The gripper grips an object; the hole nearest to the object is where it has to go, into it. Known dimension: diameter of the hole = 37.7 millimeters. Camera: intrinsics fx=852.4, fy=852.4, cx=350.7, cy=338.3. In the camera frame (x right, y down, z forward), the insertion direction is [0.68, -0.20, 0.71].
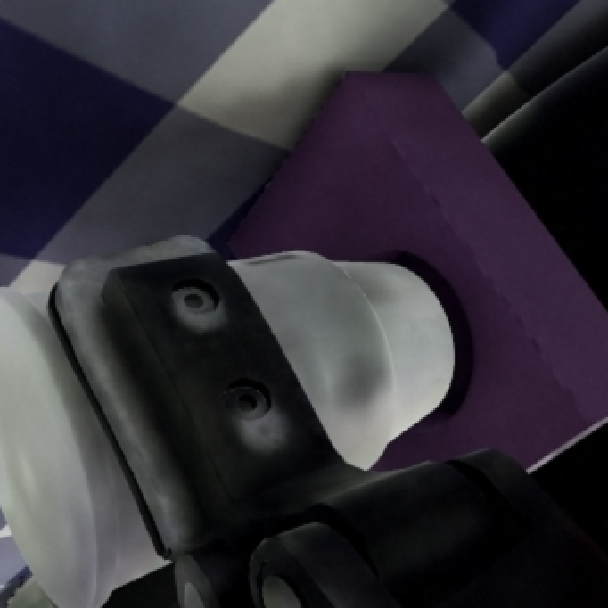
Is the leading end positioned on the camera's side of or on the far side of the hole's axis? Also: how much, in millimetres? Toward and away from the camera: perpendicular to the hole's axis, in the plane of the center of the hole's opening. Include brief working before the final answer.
Leading end at [404, 338], hole at [395, 342]
Gap along the axis ≈ 8.6 mm
Pushed straight in, it lands at [432, 329]
Its miss has a component of 39.4 px towards the camera
Scale that way ≈ 3.87 px/mm
Offset = 39.4 / 3.87 = 10.2 mm
Final answer: camera's side, 10.2 mm
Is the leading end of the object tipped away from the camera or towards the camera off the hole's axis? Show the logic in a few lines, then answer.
Leading end at [404, 338]
50 mm back along its center line: [160, 413]
If it were straight, that would be at [183, 407]
The difference has a component of 27.6 px away from the camera
At about 3.75 px/mm, that's 27.6 / 3.75 = 7.4 mm
Its back end leans asin(7.4 / 50) = 9° that way, so its leading end points towards the camera
Final answer: towards
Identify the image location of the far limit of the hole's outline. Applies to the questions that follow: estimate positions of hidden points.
[333, 362]
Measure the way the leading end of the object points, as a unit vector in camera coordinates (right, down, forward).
[0.77, -0.23, 0.60]
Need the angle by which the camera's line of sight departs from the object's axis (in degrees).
50°
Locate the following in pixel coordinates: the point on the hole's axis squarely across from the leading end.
[367, 351]
